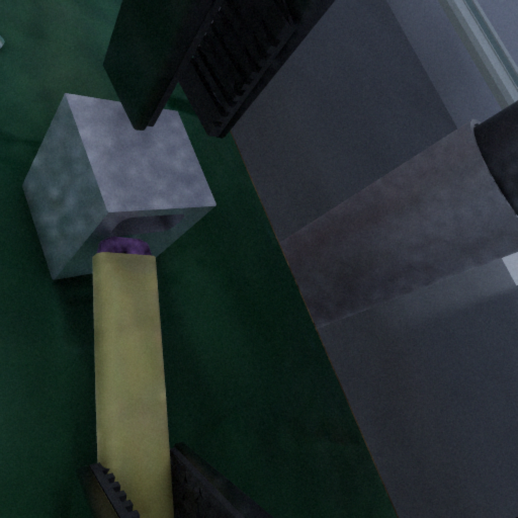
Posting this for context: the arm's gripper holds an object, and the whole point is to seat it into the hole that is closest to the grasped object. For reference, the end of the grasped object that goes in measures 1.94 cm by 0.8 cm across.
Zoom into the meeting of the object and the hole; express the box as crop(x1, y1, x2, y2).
crop(0, 170, 310, 480)
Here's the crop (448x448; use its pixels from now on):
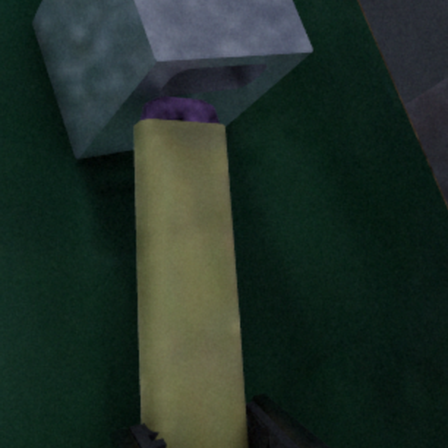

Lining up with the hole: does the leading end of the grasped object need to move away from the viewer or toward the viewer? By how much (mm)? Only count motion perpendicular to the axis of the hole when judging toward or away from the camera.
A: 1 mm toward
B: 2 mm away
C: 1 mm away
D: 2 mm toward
B

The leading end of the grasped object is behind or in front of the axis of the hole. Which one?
in front

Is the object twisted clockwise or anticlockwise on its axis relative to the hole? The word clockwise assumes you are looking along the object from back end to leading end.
anticlockwise

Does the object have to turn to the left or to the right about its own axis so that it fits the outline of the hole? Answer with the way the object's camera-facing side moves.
right

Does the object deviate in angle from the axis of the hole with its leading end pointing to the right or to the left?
right

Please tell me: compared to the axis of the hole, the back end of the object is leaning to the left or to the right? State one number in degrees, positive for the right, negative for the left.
-15

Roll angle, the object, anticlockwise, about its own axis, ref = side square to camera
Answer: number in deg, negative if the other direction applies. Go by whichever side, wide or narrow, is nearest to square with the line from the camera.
-23

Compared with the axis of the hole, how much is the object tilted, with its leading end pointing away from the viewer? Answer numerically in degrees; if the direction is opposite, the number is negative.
+1

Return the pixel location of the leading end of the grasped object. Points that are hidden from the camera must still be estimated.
(179, 101)

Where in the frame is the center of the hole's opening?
(215, 79)

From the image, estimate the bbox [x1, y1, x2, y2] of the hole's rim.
[160, 63, 266, 95]

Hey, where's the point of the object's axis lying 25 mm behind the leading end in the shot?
(185, 211)

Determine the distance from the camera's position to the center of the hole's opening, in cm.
13.9 cm

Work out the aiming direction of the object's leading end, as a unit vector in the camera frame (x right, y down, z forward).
[-0.13, -0.96, 0.26]

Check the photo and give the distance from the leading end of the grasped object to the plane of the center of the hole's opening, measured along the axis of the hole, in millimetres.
3

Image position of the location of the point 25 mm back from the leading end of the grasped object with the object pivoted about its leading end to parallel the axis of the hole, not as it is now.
(217, 204)

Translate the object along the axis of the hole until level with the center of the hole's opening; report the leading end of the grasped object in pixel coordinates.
(175, 89)
